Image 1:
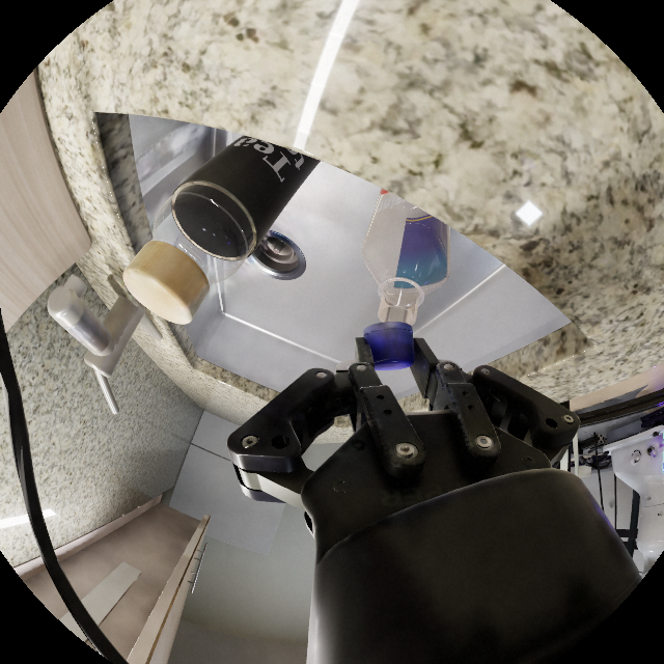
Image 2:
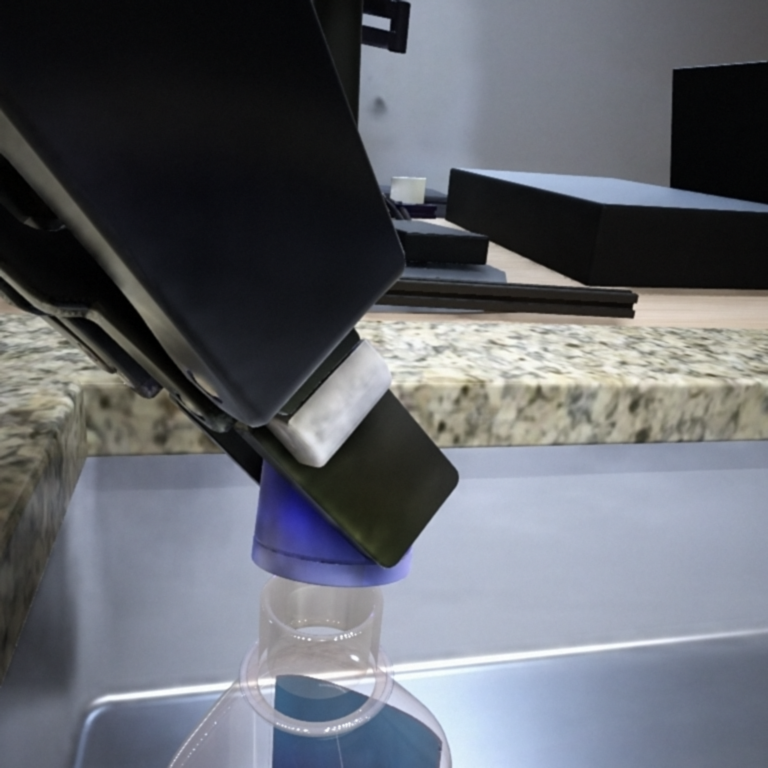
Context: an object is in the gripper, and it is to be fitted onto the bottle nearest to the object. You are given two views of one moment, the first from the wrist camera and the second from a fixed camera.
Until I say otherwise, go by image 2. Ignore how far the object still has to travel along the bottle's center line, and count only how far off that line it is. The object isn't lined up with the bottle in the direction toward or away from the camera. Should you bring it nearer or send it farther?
Farther
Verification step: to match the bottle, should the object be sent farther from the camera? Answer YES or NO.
YES
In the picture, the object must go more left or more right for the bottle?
More left
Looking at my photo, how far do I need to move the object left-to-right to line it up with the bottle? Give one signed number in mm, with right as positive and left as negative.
-1.3 mm
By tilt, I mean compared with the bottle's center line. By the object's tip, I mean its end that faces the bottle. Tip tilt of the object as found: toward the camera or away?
As found, the tip is tilted 20.3° toward the camera.
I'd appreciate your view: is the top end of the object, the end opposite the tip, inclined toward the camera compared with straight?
No
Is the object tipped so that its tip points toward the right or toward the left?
Its tip points toward the left.
